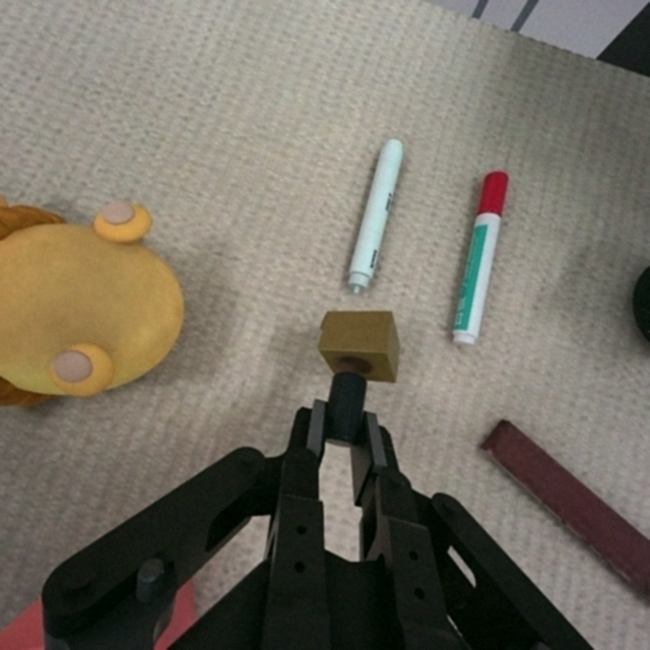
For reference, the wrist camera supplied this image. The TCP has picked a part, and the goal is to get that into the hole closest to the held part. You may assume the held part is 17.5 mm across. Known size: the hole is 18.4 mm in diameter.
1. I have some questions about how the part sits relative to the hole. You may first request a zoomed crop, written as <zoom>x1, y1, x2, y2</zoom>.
<zoom>270, 290, 430, 450</zoom>
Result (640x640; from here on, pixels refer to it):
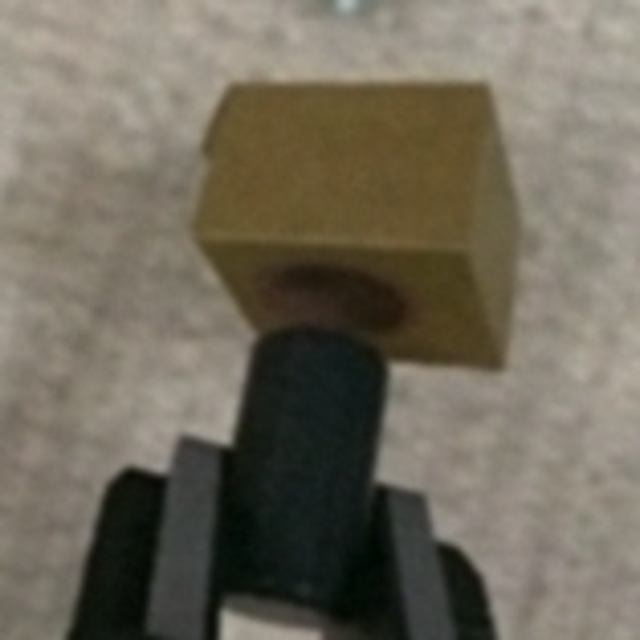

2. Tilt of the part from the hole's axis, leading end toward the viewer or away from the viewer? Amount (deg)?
toward, 0.5°

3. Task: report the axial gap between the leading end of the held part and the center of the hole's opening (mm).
8 mm

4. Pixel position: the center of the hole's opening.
(336, 299)

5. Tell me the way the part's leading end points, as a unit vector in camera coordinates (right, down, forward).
[0.20, -0.85, 0.50]

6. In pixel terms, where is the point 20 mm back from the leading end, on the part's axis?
(293, 510)

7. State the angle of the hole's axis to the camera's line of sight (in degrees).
65.7°

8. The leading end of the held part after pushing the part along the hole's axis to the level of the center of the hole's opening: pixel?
(332, 295)

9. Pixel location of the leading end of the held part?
(321, 351)
